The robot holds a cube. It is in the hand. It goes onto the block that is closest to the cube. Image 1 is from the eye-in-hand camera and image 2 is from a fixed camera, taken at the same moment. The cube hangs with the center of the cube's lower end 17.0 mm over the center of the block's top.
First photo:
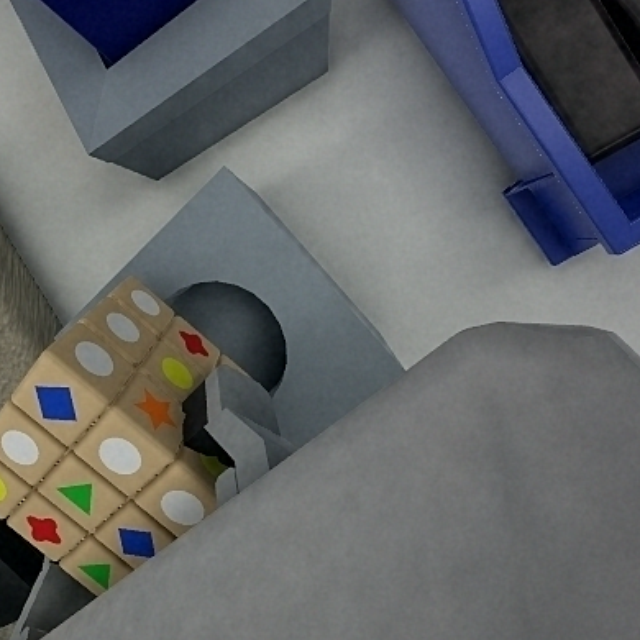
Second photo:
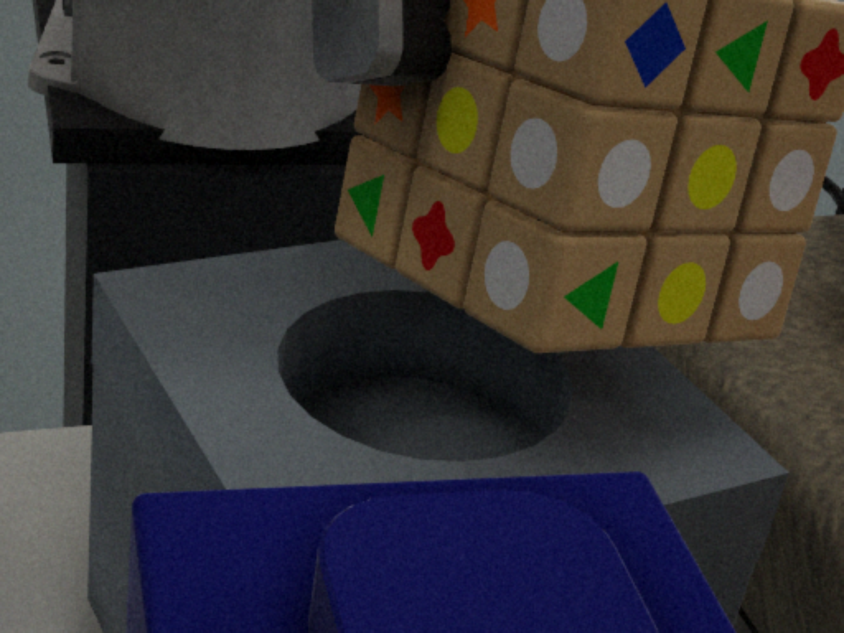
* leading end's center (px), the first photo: (149, 385)
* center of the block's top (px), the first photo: (212, 354)
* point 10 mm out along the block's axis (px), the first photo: (206, 360)
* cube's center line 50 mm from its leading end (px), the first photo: (90, 477)
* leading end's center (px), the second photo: (552, 289)
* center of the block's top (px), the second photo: (426, 368)
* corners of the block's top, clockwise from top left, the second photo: (92, 272), (514, 215), (790, 474), (291, 600)
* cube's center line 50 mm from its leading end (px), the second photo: (619, 2)
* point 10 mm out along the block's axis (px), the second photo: (434, 321)
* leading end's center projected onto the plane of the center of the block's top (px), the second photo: (535, 369)
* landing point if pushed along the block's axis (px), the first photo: (164, 373)
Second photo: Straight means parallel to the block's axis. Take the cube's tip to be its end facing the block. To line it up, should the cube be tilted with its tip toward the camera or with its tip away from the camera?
Tilt it 14° with its tip away from the camera.
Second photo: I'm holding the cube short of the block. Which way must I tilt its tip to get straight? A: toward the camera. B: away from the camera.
B
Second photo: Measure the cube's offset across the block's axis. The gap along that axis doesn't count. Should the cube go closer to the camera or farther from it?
Closer
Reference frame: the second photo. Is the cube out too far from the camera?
Yes
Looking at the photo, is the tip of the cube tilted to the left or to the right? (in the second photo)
To the left.
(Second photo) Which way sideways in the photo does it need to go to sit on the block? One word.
left
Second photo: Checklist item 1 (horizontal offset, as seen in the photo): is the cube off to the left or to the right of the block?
Right
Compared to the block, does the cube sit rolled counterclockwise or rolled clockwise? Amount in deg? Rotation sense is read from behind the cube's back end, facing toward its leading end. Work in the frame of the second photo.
counterclockwise, 6 degrees
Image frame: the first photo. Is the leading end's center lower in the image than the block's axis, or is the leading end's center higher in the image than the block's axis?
lower
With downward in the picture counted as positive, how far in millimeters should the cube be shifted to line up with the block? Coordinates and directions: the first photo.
-9 mm
